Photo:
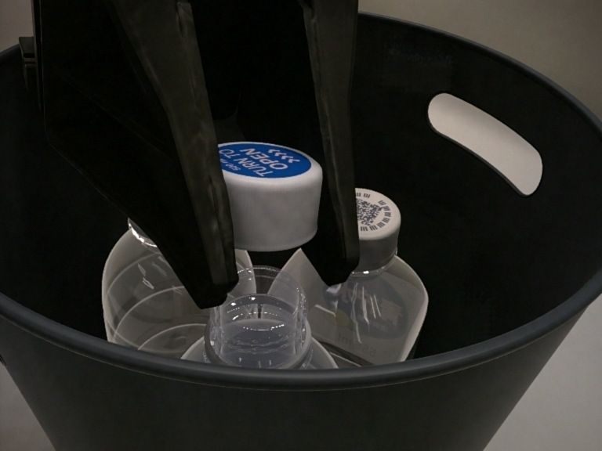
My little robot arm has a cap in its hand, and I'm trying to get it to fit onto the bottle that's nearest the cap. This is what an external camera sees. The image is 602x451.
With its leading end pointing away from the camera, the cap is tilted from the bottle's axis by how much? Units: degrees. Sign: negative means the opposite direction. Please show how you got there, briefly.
Leading end at [255, 222]
10 mm back along its center line: [258, 184]
If it were straight, that would be at [255, 189]
The difference has a component of 5.6 px farther from the camera
At about 2.41 px/mm, that's 5.6 / 2.41 = 2.3 mm
Its top leans asin(2.3 / 10) = 13° that way, so its leading end points closer to the camera
Final answer: -13
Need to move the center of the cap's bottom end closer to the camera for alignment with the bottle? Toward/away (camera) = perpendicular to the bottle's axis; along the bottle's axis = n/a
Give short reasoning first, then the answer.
Leading end at [255, 222], bottle at [259, 295]
Gap along the axis ≈ 24.3 mm
Pushed straight on, it lands at [254, 290]
Its miss has a component of 4.9 px farther from the camera
Scale that way ≈ 2.63 px/mm
Offset = 4.9 / 2.63 = 1.9 mm
Final answer: Yes
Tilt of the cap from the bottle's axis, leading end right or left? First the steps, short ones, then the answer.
Leading end at [255, 222]
10 mm back along its center line: [258, 184]
If it were straight, that would be at [255, 189]
The difference has a component of 2.3 px right
At about 4.18 px/mm, that's 2.3 / 4.18 = 0.6 mm
Its top leans asin(0.6 / 10) = 3° that way, so its leading end points left
Final answer: Left
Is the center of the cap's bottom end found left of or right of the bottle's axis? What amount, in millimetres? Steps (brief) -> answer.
Leading end at [255, 222], bottle at [259, 295]
Gap along the axis ≈ 24.3 mm
Pushed straight on, it lands at [254, 290]
Its miss has a component of 5.3 px left
Scale that way ≈ 3.63 px/mm
Offset = 5.3 / 3.63 = 1.5 mm
Final answer: 1.5 mm left
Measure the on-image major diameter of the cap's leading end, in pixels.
126
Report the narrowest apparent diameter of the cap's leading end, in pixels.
53
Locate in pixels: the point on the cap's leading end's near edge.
[255, 251]
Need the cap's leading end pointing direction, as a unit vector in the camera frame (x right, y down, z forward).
[-0.11, 0.90, 0.43]
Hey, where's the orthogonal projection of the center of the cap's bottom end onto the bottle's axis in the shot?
[261, 227]
